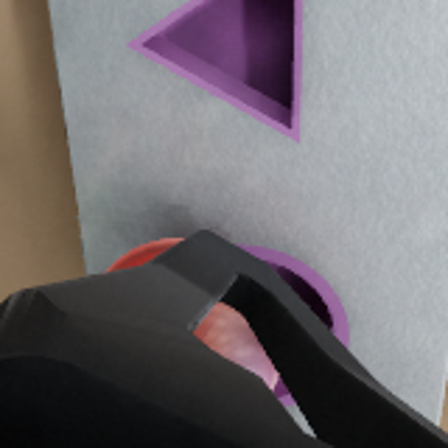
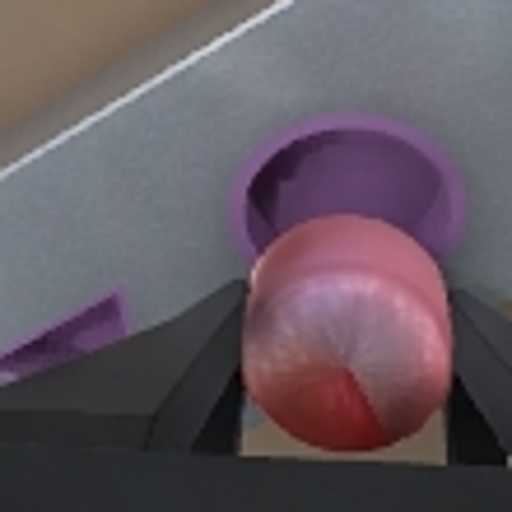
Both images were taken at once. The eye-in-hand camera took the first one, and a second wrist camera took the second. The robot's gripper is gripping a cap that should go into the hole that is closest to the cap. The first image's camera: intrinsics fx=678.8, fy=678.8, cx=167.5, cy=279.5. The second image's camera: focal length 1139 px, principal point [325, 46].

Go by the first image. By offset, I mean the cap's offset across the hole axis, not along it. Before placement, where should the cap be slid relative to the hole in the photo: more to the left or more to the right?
It should be slid more to the right.

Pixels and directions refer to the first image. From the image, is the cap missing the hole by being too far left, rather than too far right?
Yes

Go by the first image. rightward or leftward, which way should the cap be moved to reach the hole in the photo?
rightward

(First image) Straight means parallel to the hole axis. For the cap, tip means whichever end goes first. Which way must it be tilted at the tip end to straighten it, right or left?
right

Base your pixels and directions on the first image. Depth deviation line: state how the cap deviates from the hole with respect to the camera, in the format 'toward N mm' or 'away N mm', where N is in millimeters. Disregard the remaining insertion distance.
toward 4.1 mm

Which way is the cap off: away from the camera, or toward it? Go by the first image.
toward

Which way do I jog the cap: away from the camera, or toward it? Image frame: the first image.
away
